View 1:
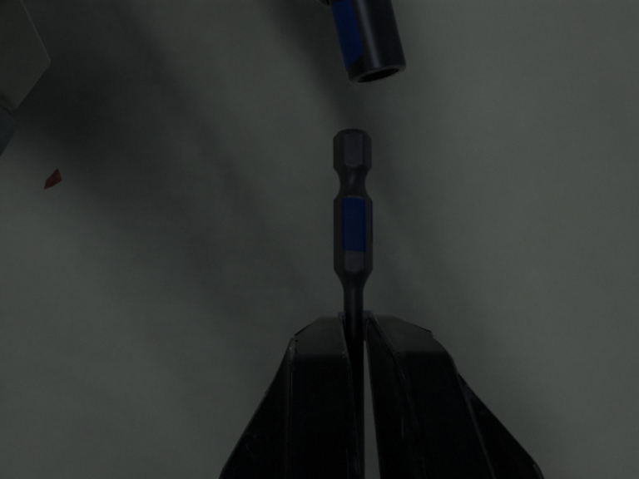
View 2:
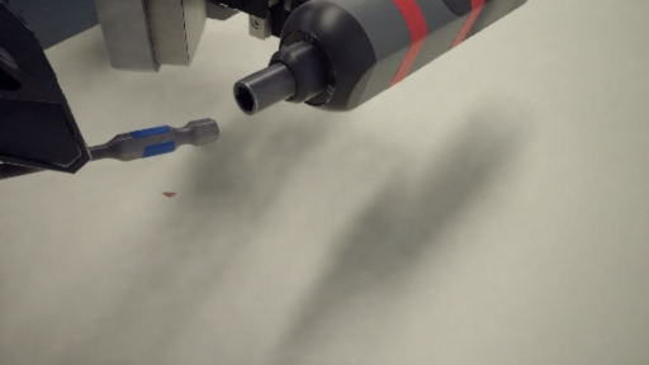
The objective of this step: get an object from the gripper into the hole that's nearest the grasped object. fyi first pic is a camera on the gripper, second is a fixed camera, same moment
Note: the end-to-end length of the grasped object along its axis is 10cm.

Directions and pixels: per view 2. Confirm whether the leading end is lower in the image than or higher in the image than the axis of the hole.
Lower

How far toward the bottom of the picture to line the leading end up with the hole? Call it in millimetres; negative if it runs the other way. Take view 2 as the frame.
-3.9

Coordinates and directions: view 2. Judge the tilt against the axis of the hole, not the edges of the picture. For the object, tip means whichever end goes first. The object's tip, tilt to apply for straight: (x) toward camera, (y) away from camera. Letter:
y

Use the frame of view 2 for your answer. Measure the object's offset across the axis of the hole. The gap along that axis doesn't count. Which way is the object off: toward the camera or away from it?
Away from the camera, 8.7 mm.

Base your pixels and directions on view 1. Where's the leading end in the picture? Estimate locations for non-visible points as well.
(352, 132)

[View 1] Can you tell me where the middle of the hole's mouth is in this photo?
(377, 75)

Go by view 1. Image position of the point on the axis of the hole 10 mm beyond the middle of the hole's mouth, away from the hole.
(391, 132)

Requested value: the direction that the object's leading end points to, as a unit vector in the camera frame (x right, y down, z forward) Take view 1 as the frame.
[0.00, -0.99, 0.11]

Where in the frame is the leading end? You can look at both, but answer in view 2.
(216, 129)

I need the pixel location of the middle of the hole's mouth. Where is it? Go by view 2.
(244, 99)

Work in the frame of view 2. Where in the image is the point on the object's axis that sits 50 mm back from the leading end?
(6, 170)

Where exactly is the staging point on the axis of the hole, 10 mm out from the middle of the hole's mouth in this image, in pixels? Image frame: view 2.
(215, 113)

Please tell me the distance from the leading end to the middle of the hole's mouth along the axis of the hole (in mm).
7.6 mm

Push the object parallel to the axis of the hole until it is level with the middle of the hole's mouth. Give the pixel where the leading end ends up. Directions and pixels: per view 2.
(237, 118)

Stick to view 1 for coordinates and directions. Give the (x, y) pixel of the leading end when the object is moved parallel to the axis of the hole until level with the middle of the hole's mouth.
(342, 92)
